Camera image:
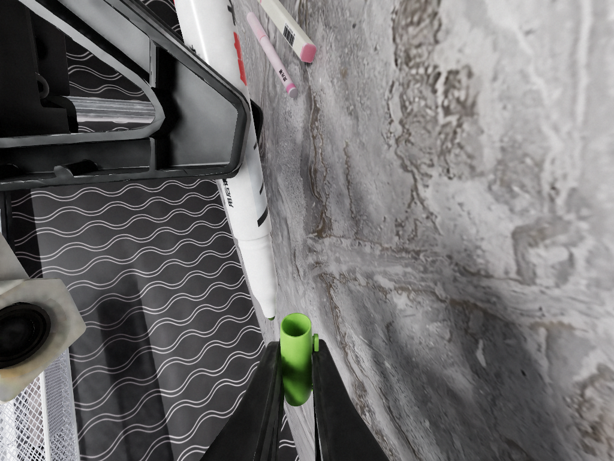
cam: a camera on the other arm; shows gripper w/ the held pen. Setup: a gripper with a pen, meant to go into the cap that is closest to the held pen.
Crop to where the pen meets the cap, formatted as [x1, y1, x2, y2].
[170, 200, 330, 360]
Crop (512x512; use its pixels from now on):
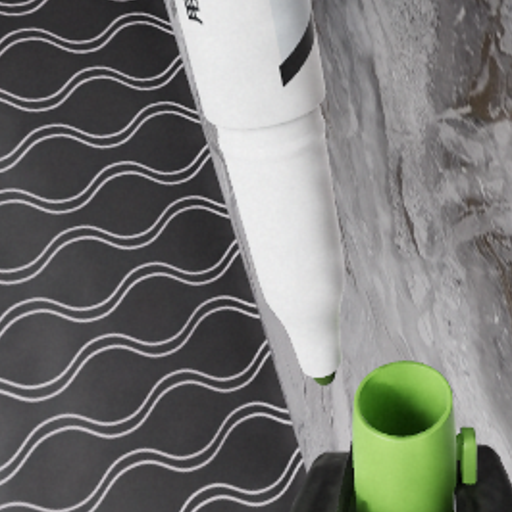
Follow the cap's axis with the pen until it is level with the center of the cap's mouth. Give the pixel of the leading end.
[329, 419]
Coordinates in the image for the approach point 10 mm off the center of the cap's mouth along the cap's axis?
[401, 329]
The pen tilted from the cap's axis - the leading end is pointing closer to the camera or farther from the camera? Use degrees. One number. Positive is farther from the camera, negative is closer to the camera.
-1.4
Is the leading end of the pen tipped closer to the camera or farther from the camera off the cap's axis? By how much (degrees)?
1.4° closer
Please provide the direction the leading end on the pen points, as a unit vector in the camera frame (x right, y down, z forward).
[0.09, 0.90, 0.43]
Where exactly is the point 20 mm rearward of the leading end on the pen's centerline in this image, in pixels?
[292, 223]
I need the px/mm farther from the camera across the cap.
7.4
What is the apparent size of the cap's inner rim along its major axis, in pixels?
88
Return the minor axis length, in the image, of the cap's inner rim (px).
71
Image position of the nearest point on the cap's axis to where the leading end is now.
[402, 362]
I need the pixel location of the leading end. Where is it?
[326, 383]
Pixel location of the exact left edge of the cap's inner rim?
[359, 403]
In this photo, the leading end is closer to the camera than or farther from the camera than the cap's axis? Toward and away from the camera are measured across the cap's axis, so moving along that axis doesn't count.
closer
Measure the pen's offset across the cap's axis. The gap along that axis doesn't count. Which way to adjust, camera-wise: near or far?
Far.
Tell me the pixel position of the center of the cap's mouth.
[403, 398]
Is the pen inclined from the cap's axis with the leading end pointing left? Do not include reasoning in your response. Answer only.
no
